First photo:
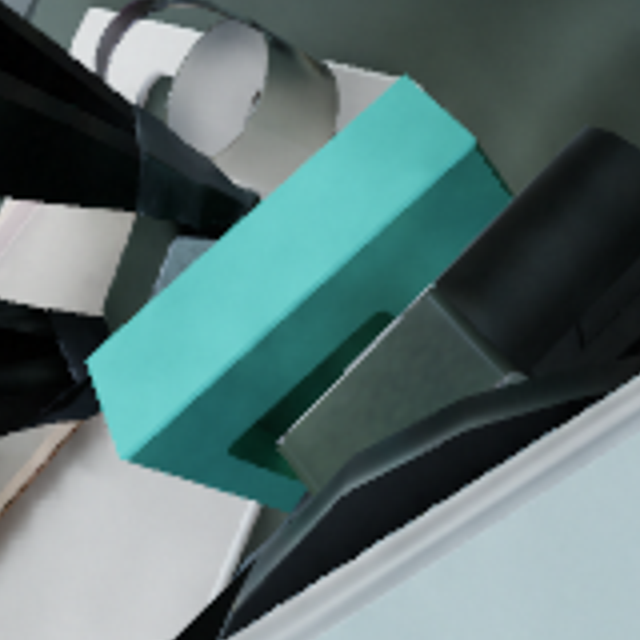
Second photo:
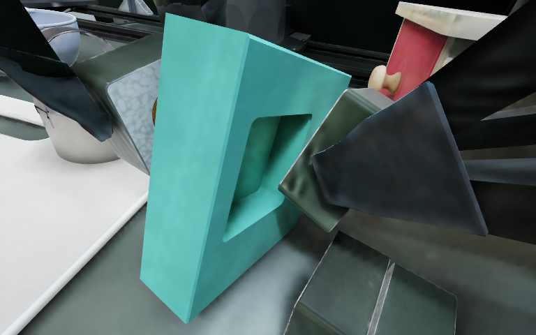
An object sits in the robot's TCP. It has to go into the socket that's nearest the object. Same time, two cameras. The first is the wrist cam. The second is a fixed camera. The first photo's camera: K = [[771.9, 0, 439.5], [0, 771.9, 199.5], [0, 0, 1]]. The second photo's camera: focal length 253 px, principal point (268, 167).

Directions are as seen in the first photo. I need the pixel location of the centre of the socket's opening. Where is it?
(356, 410)
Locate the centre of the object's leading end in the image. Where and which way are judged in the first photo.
(388, 370)
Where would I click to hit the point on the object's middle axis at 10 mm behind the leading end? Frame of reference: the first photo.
(423, 411)
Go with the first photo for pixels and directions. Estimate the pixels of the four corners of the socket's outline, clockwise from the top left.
(221, 452), (381, 306), (465, 375), (334, 495)
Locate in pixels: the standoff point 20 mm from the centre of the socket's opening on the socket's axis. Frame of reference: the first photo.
(404, 487)
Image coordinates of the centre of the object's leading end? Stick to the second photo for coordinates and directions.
(323, 134)
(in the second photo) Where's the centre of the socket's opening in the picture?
(272, 172)
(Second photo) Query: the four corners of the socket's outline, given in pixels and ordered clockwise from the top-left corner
(252, 116), (313, 113), (283, 203), (221, 245)
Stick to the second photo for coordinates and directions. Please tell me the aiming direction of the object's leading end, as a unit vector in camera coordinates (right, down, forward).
[-0.75, -0.61, 0.26]
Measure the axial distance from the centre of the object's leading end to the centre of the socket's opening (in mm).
8.3 mm
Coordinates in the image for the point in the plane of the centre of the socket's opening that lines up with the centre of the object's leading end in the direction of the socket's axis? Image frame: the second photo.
(302, 126)
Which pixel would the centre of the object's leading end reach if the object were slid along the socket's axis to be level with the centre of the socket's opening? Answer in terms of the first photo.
(367, 339)
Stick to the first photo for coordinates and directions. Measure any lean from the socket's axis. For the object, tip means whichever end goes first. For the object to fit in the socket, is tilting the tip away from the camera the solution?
Yes
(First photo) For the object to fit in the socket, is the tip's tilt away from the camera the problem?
No
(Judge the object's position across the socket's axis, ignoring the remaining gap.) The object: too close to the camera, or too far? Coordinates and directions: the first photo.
Too close
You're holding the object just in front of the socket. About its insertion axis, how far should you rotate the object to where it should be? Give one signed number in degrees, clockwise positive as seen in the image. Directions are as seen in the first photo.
+3°
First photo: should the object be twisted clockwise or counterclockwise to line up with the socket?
clockwise
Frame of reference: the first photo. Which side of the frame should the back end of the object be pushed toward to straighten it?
Left
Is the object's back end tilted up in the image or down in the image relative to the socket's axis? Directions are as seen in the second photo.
Down
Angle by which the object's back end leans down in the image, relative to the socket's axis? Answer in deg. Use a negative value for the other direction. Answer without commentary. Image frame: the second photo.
12
